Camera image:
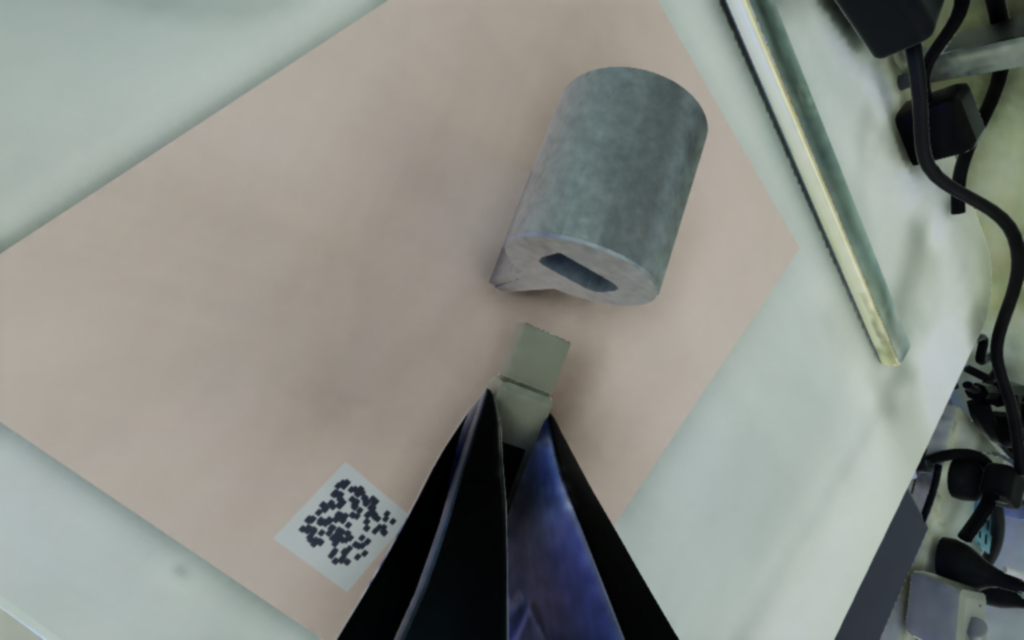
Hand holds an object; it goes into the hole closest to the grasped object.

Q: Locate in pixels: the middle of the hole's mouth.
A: x=578, y=274
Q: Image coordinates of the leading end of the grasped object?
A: x=544, y=331
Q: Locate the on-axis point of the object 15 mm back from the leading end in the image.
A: x=519, y=398
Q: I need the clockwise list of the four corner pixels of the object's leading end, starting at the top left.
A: x=516, y=320, x=525, y=321, x=572, y=342, x=561, y=340
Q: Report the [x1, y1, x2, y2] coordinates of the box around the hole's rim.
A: [539, 253, 618, 292]
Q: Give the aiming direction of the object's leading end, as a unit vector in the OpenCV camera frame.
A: [0.36, -0.93, 0.10]
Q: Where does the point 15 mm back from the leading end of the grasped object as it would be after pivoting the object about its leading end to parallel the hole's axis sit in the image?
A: x=521, y=398
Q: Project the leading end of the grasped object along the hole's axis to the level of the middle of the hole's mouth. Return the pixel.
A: x=564, y=274
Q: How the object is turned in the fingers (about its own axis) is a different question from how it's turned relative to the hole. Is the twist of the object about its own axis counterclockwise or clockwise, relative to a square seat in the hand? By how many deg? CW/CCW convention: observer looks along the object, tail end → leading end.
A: Clockwise, 1°
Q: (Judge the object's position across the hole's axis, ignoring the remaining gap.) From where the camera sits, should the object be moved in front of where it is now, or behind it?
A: in front
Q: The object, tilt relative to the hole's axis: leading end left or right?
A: Right
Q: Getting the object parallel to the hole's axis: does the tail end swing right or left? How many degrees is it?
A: Right, 2°
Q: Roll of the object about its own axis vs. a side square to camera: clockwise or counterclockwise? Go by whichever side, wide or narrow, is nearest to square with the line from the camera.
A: Clockwise
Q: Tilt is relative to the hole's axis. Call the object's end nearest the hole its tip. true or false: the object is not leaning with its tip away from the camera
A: true
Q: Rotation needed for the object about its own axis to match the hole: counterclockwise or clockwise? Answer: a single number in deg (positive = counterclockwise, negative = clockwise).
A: -2
